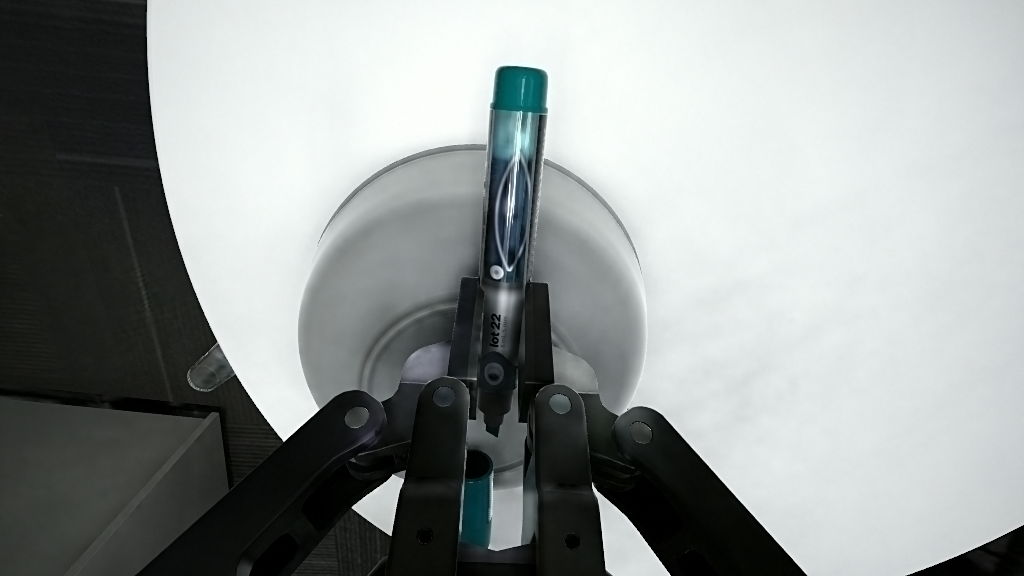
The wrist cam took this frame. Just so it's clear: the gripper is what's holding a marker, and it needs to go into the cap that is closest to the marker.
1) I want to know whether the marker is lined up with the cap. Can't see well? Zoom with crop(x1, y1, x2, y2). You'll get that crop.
crop(410, 350, 570, 510)
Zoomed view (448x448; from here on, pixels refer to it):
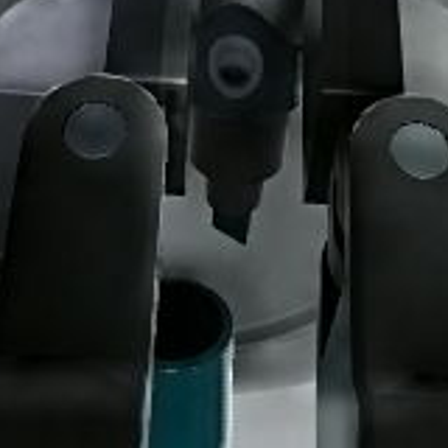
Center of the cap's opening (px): [173, 321]
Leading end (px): [236, 234]
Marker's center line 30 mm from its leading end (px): [252, 41]
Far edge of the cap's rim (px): [177, 283]
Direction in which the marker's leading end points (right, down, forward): [-0.08, 0.91, 0.41]
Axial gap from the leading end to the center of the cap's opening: 16 mm
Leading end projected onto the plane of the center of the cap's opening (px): [228, 325]
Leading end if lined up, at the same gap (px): [179, 229]
